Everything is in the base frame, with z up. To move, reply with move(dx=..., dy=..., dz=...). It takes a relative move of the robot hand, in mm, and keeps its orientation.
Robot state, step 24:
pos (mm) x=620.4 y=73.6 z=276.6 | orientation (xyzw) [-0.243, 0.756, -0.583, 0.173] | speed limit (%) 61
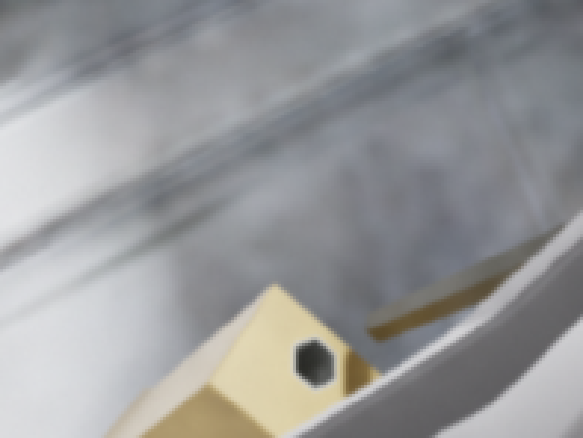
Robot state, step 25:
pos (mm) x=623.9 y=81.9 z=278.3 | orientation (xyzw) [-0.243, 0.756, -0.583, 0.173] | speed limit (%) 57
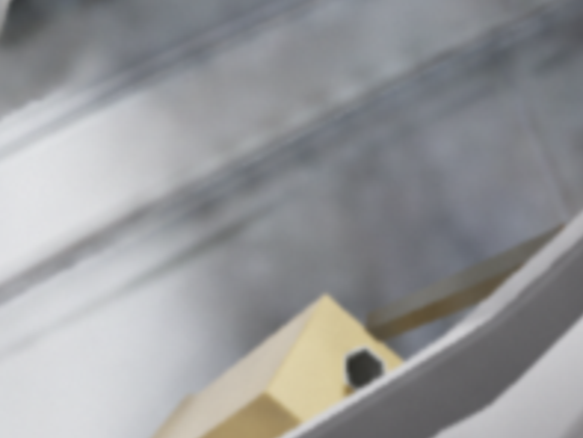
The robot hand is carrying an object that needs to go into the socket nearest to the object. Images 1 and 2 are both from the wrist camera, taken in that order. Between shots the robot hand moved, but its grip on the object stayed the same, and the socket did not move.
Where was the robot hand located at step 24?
x=620.4 y=73.6 z=276.6
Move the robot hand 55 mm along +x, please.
move(dx=55.0, dy=0.0, dz=0.0)
